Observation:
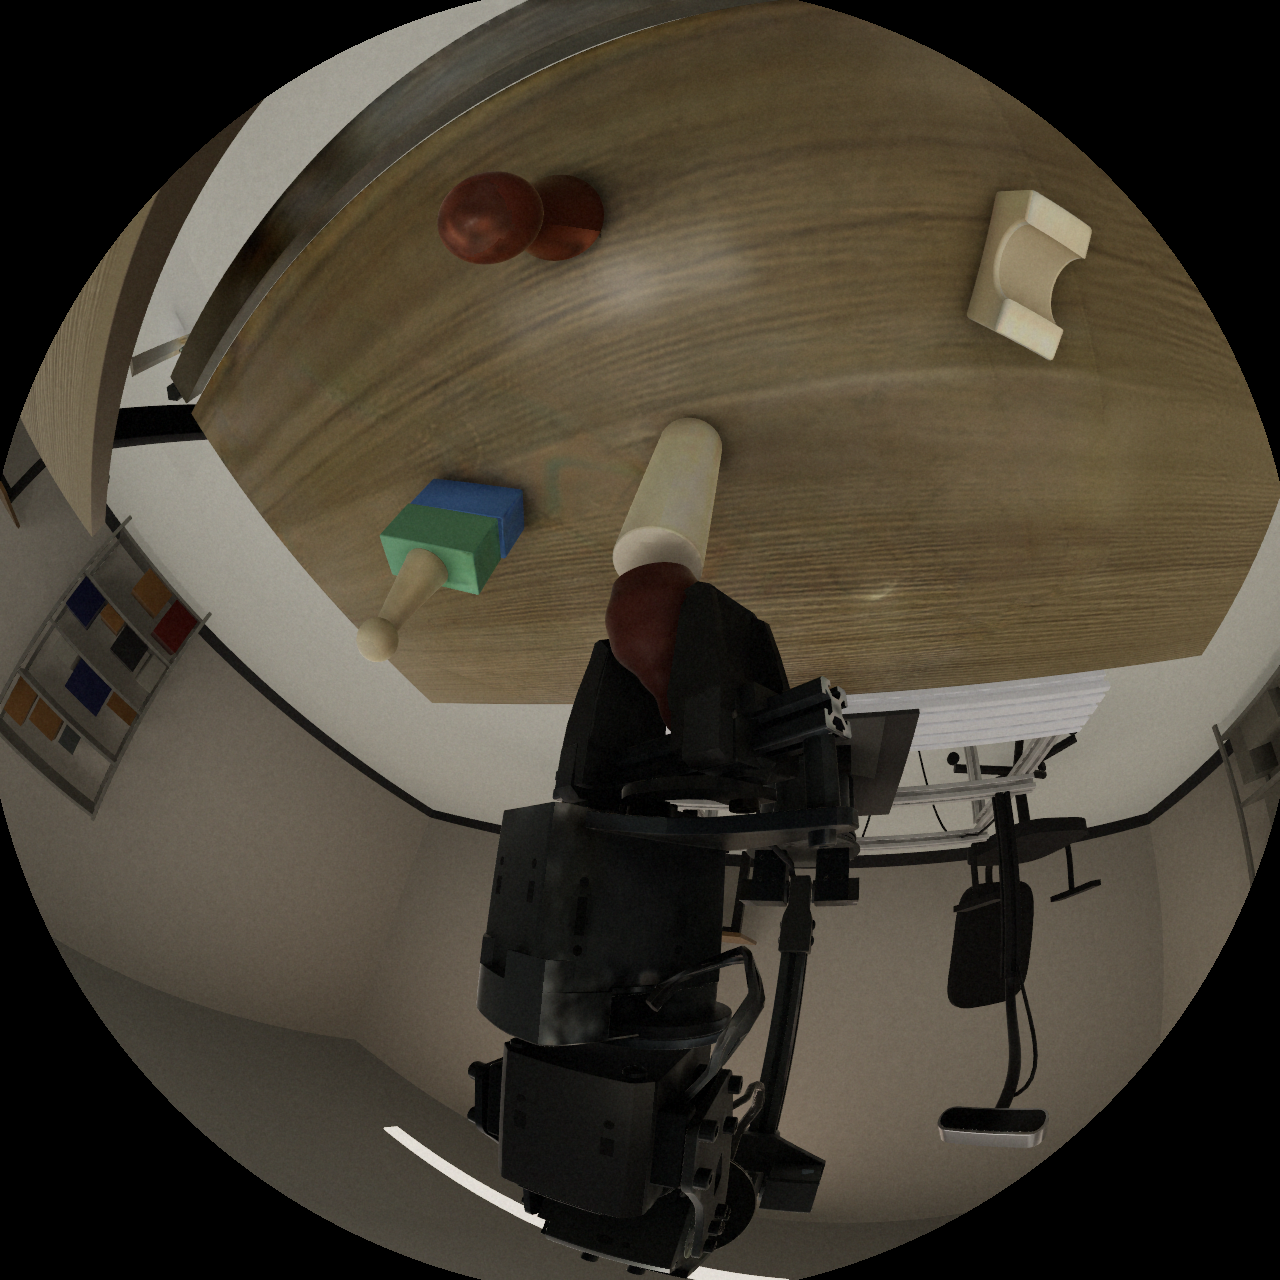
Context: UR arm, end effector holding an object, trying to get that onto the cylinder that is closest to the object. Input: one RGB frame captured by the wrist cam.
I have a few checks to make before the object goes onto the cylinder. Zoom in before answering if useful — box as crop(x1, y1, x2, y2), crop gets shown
crop(560, 490, 800, 730)
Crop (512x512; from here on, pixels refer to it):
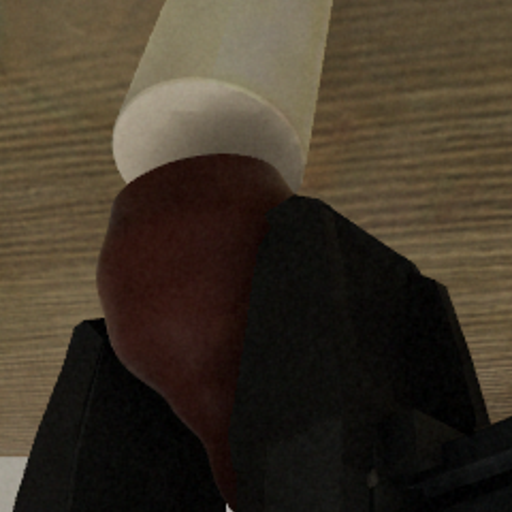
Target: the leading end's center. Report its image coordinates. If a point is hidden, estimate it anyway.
(198, 201)
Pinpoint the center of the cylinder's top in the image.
(206, 162)
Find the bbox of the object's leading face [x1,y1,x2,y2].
[108, 151, 287, 244]
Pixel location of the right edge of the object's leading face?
(285, 194)
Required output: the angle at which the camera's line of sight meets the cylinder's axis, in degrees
42
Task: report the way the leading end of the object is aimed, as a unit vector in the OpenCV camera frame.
[-0.16, -0.91, 0.37]
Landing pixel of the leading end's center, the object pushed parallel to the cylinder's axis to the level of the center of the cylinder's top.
(208, 164)
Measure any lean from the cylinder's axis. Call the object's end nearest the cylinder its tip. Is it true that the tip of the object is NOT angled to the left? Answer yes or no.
no
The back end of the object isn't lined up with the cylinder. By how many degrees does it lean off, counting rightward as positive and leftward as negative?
+24°
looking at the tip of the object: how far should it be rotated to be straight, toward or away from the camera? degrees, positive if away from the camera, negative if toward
+14°
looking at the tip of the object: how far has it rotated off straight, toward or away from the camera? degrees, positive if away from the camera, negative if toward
-14°
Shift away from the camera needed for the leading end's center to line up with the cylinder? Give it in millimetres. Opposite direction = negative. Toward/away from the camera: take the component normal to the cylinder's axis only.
-0.3
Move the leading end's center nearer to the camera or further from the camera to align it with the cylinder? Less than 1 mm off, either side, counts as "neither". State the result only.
neither
